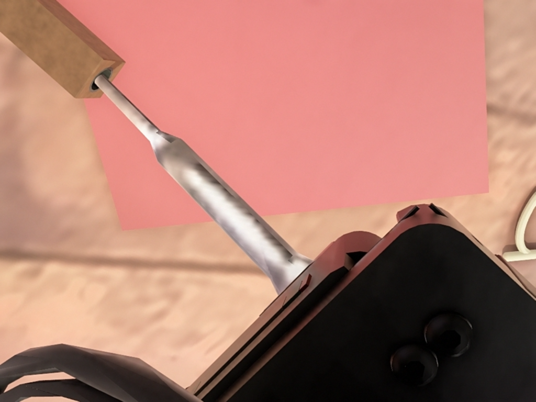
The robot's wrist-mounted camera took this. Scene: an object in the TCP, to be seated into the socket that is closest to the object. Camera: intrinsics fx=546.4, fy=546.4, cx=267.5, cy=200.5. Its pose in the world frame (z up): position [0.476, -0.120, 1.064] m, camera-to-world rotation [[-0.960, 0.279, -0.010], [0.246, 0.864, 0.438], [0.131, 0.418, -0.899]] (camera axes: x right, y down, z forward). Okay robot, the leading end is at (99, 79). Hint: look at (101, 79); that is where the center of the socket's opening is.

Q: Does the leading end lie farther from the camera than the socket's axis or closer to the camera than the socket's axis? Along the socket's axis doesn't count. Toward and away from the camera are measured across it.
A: closer
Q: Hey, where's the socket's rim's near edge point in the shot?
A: (97, 76)
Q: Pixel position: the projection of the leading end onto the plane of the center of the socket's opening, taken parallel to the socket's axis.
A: (98, 78)
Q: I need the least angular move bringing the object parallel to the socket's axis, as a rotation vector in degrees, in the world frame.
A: [-6, -5, 1]
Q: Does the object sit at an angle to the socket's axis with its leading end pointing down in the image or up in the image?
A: up
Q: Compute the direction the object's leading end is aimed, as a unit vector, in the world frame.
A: [0.48, -0.72, -0.50]
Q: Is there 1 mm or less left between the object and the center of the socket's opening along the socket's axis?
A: yes
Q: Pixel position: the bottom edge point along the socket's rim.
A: (92, 89)
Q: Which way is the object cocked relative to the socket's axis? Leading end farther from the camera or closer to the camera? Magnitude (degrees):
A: 7 degrees farther
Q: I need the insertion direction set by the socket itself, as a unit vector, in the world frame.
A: [0.53, -0.75, -0.38]
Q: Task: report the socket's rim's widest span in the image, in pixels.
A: 27
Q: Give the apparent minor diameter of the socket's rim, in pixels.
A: 10
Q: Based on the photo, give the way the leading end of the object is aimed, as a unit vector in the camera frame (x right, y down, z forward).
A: [-0.70, -0.70, 0.13]
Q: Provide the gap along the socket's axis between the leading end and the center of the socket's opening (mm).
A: 0.4
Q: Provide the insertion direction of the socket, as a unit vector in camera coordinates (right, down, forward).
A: [-0.75, -0.66, 0.01]
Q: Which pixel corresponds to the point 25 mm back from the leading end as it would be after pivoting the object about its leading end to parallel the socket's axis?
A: (154, 128)
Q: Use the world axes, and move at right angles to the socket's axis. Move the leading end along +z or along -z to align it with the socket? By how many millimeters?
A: 2.4 mm -z
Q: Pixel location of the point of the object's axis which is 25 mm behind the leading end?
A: (149, 129)
